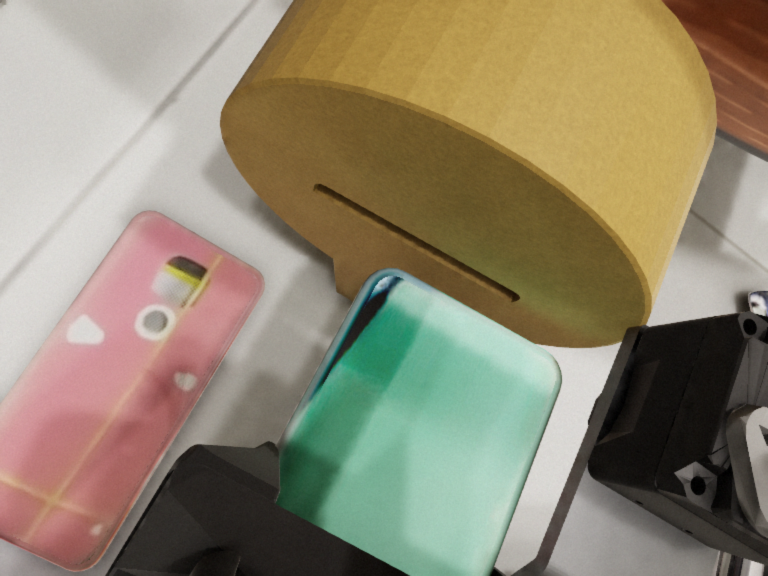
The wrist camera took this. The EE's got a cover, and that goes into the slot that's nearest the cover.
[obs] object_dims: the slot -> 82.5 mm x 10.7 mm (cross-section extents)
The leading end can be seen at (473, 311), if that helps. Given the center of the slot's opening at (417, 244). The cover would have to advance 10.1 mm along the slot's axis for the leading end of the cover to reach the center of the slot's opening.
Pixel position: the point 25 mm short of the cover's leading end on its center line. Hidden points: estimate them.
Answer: (446, 372)
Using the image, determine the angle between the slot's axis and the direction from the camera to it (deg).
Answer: 69
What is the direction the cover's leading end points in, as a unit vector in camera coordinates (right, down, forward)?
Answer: [0.44, -0.84, 0.33]
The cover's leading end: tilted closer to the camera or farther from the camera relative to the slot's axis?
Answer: Farther
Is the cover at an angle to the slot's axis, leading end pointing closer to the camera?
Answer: No
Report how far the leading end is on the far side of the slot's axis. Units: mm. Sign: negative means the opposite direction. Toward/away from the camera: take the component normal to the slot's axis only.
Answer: 10.3
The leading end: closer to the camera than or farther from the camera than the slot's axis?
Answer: Farther
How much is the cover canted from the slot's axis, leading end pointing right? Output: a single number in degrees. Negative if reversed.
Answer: 0
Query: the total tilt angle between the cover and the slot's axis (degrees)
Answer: 4
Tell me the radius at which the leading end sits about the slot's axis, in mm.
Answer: 30.2
